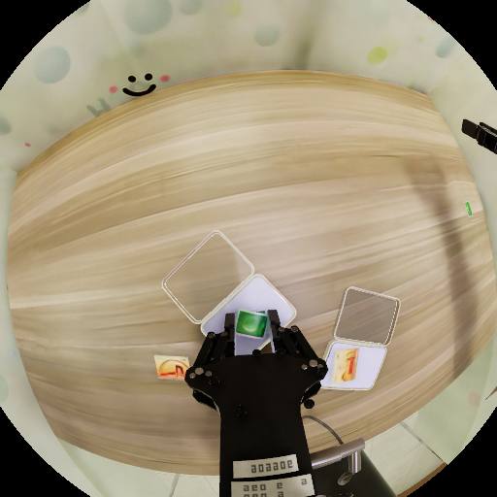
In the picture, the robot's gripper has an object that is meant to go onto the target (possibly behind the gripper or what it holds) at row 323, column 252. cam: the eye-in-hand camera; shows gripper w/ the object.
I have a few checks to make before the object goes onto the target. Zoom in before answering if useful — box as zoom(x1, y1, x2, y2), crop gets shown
zoom(200, 260, 300, 360)
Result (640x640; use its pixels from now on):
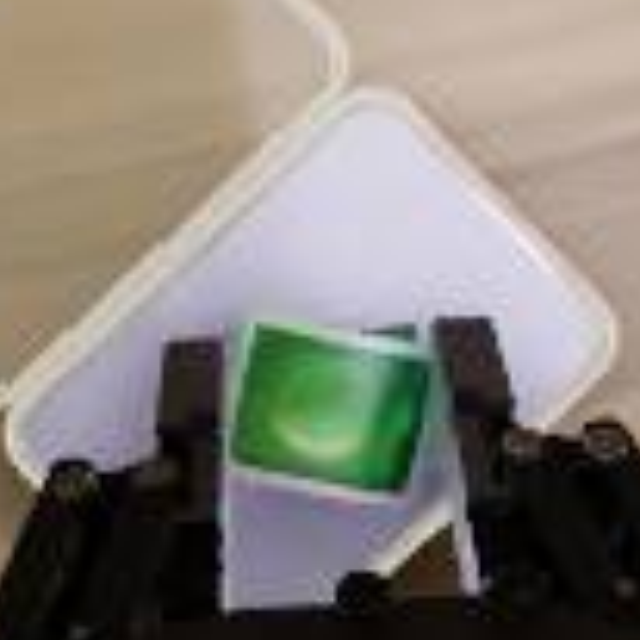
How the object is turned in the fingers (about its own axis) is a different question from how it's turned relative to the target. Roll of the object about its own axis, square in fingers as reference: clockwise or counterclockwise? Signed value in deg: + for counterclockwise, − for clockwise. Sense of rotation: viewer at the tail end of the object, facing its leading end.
-16.5
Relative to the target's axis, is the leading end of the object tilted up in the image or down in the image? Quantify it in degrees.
Can't tell exactly from this view: probably between 9.0° up and 24.0° down. I'd look again from closer, or from another side.
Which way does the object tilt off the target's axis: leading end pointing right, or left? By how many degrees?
Hard to tell from this view: somewhere between 12.0° left and 20.0° right. A closer look or another angle would help.
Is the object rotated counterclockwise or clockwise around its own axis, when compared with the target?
clockwise
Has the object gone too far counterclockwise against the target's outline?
No
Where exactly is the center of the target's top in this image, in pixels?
[333, 402]
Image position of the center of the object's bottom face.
[330, 410]
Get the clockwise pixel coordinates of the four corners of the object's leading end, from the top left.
[247, 305], [451, 348], [412, 510], [210, 468]
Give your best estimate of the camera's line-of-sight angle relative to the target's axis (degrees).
13.2
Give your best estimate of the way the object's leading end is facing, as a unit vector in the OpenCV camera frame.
[-0.01, 0.16, 0.99]
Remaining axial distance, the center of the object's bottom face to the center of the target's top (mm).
Unclear when looking along the axis: probably 0 to 13 mm. A look from the side would help.
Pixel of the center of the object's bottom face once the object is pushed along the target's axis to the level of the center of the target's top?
[330, 403]
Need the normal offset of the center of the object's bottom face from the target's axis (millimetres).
0
